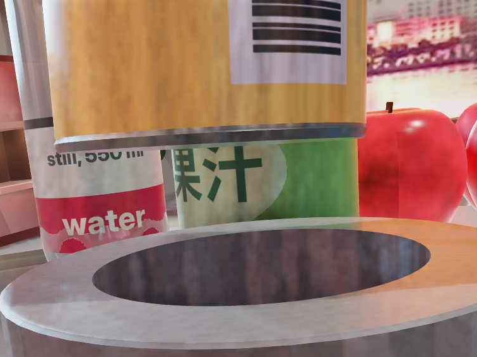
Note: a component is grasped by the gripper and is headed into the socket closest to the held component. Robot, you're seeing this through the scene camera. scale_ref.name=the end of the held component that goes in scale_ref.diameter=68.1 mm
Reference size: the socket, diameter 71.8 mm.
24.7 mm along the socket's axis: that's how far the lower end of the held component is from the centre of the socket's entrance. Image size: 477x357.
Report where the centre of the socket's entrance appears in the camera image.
[256, 259]

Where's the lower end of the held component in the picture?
[209, 146]

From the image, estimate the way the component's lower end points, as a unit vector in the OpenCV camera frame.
[0.05, 0.97, 0.22]

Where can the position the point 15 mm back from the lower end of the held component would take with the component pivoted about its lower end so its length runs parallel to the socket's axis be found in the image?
[203, 75]

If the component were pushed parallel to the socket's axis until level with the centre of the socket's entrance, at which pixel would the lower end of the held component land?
[218, 253]

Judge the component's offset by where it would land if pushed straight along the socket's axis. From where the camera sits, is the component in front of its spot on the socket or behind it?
behind

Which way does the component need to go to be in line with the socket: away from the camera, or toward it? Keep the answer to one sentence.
It needs to go toward the camera.

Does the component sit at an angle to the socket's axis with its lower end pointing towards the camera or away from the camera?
towards

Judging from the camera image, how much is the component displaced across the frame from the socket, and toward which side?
8.3 mm toward the left

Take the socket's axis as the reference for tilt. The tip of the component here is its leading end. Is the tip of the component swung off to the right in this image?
No.

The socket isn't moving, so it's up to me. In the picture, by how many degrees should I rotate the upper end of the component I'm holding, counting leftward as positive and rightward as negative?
3°
